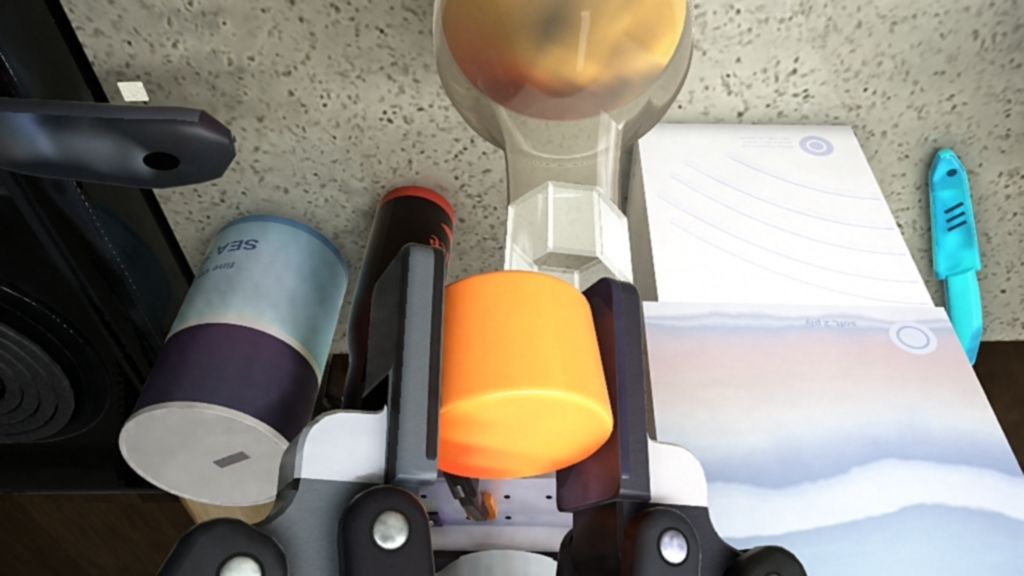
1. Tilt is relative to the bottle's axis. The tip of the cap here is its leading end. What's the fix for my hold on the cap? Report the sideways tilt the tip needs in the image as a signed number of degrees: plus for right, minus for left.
8°

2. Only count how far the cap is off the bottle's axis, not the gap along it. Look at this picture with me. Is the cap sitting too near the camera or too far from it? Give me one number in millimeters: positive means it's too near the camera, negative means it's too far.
+4.9 mm

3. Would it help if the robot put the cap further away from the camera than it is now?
Yes

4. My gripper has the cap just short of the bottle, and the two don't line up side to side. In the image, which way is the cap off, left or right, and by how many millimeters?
Left, 11.1 mm

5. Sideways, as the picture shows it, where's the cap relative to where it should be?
Too far left

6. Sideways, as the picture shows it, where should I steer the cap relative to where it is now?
Further right

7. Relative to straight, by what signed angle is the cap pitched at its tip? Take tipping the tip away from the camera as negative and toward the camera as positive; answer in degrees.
+10°
